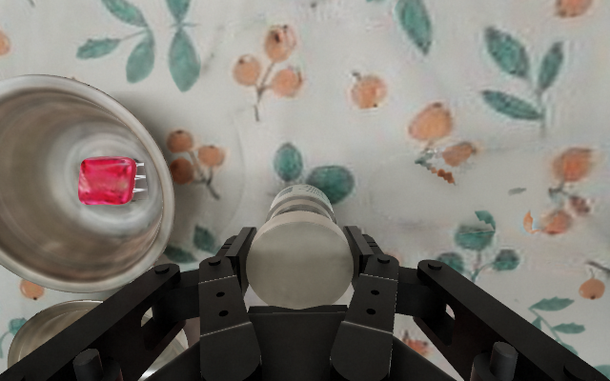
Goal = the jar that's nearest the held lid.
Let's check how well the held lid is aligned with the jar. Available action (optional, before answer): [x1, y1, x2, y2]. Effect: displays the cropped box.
[230, 160, 380, 310]
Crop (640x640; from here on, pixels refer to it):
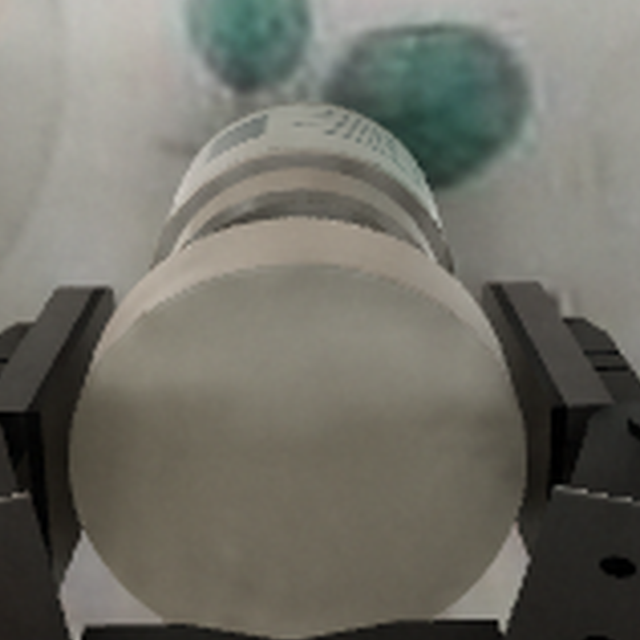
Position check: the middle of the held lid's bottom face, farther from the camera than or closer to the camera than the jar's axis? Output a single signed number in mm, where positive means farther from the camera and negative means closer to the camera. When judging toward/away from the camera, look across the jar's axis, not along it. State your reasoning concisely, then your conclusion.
Leading end at (299, 413), jar at (301, 331)
Gap along the axis ≈ 28.4 mm
Pushed straight on, it lands at (302, 320)
Its miss has a component of 11.0 px closer to the camera
Scale that way ≈ 6.5 px/mm
Offset = 11.0 / 6.5 = 1.7 mm
Answer: -1.7
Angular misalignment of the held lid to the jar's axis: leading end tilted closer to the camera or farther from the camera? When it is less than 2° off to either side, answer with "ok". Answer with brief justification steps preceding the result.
If it were straight, the held lid would be seen about 27° from end-on
It's seen about 32° from end-on
Its rear end leans 32 - 27 = 5° farther from the camera, so its leading end points closer to the camera
Answer: closer
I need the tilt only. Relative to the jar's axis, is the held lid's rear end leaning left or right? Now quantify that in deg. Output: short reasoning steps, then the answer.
Leading end at (299, 413)
10 mm back along its center line: (298, 462)
If it were straight, that would be at (298, 456)
The difference has a component of 0.5 px right
At about 8.91 px/mm, that's 0.5 / 8.91 = 0.1 mm
Its rear end leans asin(0.1 / 10) = 1° that way, so its leading end points left
Answer: 1° right
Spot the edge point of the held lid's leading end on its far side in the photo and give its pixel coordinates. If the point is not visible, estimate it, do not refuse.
(293, 589)
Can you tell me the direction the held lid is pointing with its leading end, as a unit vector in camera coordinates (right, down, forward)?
[-0.01, -0.31, 0.95]
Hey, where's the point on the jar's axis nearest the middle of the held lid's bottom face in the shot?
(298, 426)
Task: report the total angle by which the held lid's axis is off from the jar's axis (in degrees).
5
